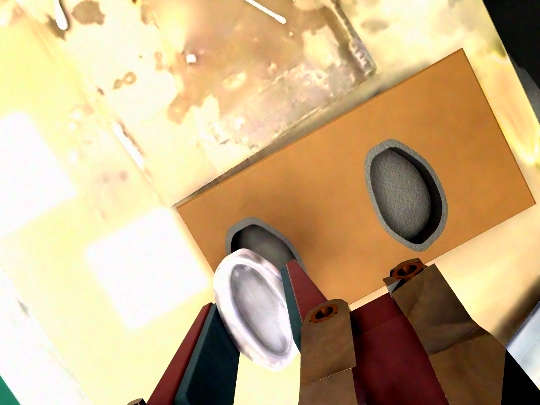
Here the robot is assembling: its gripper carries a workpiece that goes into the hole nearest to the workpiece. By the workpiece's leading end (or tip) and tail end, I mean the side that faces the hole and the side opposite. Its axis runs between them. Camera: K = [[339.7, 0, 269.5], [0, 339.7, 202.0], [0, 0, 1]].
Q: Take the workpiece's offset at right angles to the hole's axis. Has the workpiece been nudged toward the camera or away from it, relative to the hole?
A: Away from it
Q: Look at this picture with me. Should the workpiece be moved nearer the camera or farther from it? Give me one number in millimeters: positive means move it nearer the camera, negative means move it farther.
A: +5.5 mm
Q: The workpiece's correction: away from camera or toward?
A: Toward the camera.
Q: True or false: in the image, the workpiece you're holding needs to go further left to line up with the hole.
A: False
